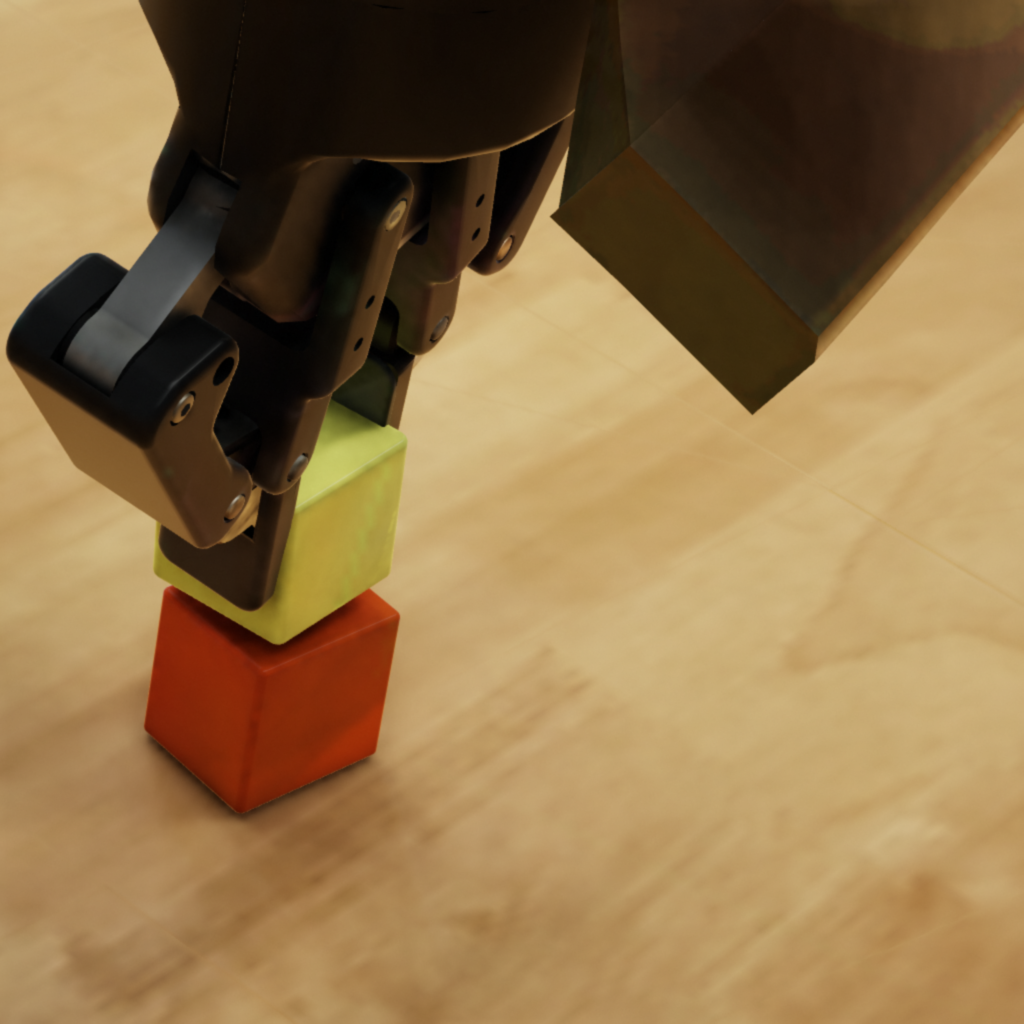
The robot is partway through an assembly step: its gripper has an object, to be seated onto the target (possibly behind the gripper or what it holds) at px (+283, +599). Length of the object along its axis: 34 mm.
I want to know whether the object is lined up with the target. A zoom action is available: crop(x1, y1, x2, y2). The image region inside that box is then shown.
crop(70, 330, 510, 770)
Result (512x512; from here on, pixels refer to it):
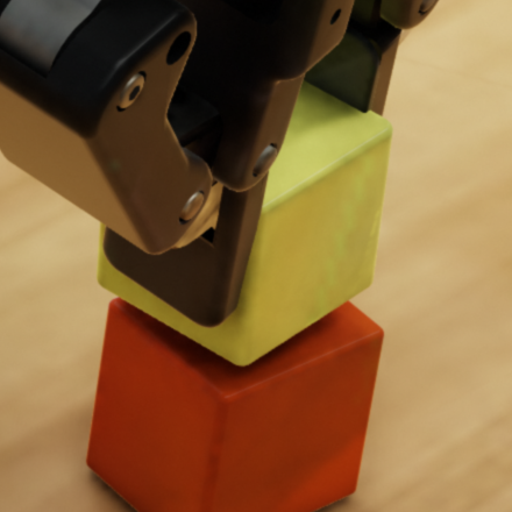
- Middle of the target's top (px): (248, 313)
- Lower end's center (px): (235, 282)
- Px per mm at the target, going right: 6.6
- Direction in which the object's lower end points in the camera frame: [-0.11, 0.69, 0.72]
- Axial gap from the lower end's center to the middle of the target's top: 5.0 mm
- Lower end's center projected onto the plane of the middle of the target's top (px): (230, 308)
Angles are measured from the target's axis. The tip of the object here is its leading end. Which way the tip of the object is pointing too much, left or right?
It points too much to the right.
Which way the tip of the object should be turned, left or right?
It should be turned to the left.
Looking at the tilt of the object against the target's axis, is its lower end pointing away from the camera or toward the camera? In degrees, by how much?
Away, 10°
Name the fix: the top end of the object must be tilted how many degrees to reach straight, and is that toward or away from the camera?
10 degrees away from the camera
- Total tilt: 11°
